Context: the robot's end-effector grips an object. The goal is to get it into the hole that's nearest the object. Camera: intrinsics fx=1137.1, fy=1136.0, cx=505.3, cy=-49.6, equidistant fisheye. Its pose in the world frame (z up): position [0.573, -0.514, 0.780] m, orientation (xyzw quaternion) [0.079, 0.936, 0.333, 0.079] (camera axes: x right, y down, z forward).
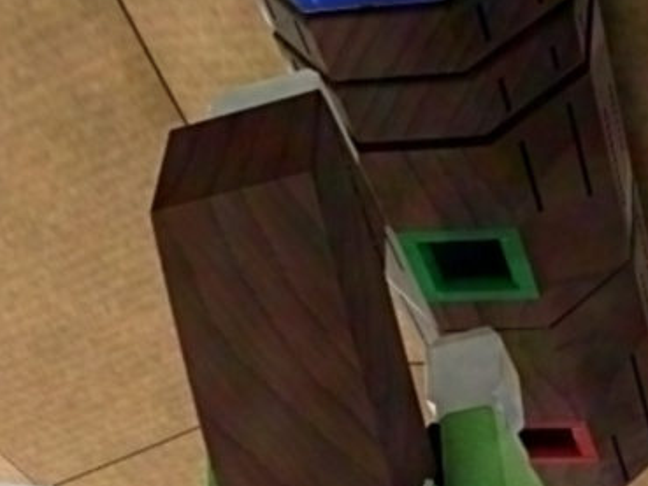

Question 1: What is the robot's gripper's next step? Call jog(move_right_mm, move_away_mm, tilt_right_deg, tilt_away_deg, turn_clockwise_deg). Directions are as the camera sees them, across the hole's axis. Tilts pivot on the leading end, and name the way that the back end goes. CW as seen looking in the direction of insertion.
jog(-2.1, 3.9, -9, 11, 5)

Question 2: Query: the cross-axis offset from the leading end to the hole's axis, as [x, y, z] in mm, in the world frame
[3.2, 3.1, 0.0]

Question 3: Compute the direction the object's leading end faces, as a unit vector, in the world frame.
[0.21, 0.14, -0.97]

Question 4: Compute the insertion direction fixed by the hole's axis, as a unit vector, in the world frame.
[0.00, 0.00, -1.00]

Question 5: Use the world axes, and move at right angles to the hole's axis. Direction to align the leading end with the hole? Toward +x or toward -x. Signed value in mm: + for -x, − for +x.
-3

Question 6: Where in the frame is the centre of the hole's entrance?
[468, 266]

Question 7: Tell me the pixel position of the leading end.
[470, 347]

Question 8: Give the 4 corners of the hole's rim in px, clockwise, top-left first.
[418, 244], [500, 241], [517, 287], [439, 289]

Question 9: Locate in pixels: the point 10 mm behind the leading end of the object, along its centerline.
[474, 396]

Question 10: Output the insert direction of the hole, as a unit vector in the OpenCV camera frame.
[0.09, -0.64, 0.77]

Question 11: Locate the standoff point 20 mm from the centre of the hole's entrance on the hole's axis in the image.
[454, 366]

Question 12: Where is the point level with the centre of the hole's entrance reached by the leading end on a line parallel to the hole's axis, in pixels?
[482, 255]

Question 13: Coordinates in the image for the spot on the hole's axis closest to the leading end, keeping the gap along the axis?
[455, 357]
